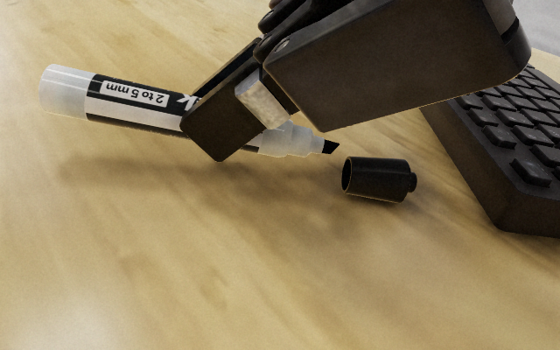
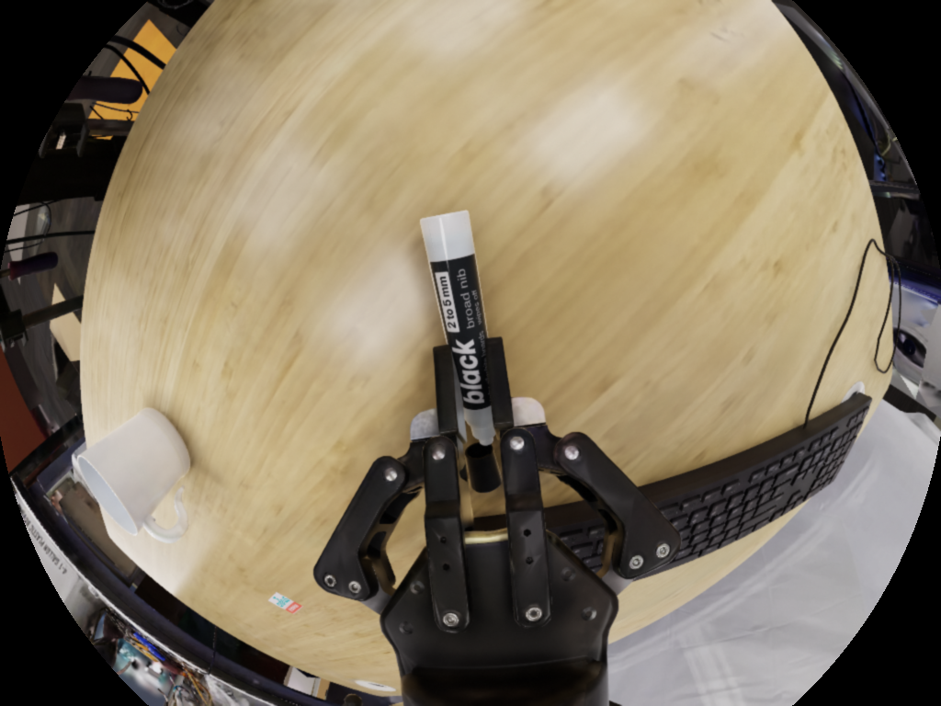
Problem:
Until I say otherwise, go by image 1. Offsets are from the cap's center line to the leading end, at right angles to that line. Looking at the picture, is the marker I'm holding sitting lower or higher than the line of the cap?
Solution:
higher
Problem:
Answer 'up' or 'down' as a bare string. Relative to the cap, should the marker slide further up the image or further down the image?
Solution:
down
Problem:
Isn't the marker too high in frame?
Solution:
Yes
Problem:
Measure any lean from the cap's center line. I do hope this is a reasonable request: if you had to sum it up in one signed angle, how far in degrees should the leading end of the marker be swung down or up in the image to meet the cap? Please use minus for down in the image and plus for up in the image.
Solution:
+5°
